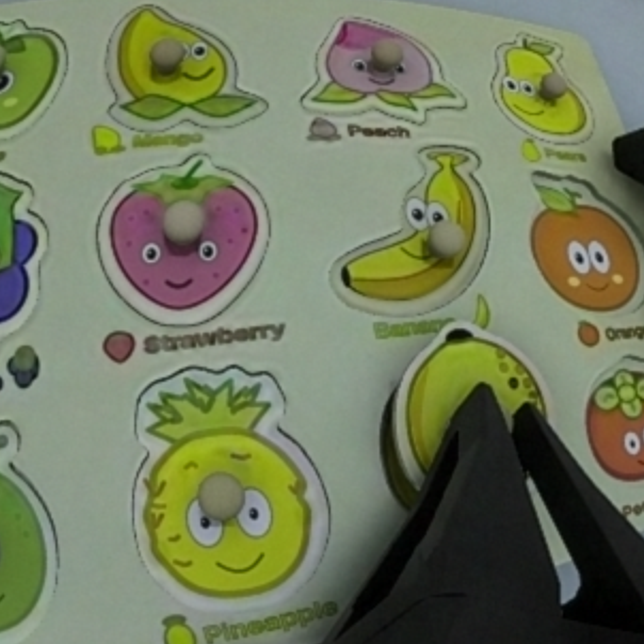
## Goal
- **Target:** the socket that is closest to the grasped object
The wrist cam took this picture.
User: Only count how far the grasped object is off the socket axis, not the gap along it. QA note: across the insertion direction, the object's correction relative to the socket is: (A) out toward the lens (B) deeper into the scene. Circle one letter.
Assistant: A
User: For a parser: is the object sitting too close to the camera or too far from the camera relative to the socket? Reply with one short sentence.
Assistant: It is too far from the camera.
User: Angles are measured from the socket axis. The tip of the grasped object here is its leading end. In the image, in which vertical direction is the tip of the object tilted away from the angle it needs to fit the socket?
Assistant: Up
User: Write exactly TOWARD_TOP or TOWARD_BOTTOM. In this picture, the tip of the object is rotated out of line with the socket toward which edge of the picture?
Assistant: TOWARD_TOP
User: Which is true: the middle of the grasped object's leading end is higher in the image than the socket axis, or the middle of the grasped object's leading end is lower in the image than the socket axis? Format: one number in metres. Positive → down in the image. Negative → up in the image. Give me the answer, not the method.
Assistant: -0.0047
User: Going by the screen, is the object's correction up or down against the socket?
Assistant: The correction is down on the screen.
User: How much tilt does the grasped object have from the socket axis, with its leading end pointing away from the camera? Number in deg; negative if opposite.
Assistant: +3
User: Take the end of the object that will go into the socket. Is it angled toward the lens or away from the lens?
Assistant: Away from the lens
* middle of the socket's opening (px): (461, 447)
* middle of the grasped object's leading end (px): (475, 425)
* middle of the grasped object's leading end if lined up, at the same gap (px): (473, 443)
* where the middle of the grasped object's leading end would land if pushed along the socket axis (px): (463, 430)
